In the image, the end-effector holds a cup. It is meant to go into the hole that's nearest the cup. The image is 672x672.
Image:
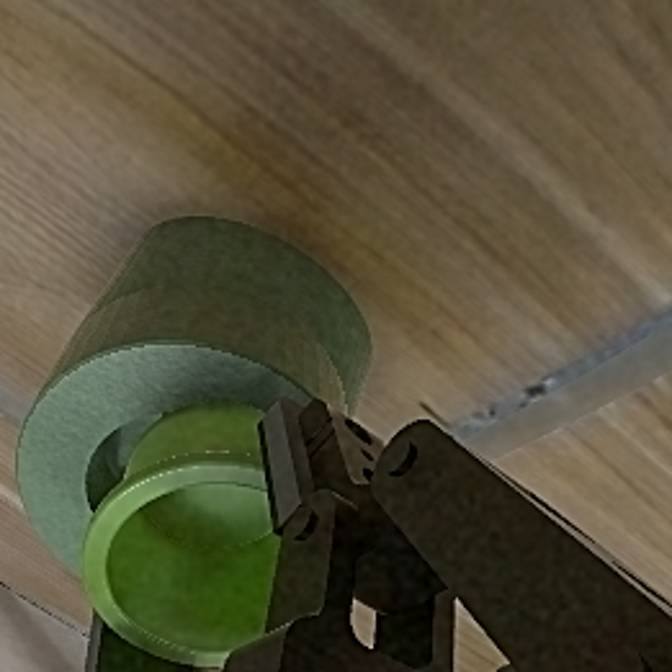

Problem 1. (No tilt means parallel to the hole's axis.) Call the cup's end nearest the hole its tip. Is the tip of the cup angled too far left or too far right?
Too far left
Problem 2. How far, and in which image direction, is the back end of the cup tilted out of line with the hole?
4° to the right
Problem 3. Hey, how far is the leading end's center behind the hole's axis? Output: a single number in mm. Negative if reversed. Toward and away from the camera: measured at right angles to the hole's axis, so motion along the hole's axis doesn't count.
-10.6
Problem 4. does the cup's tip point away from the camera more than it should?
yes
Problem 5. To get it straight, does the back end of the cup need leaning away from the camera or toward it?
Away from the camera
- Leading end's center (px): (216, 478)
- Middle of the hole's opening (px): (181, 496)
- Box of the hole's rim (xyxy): [85, 412, 280, 568]
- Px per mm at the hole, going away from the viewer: 3.3
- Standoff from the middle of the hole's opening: 4.8 mm
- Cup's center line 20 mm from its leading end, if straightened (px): (208, 534)
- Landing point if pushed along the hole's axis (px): (218, 465)
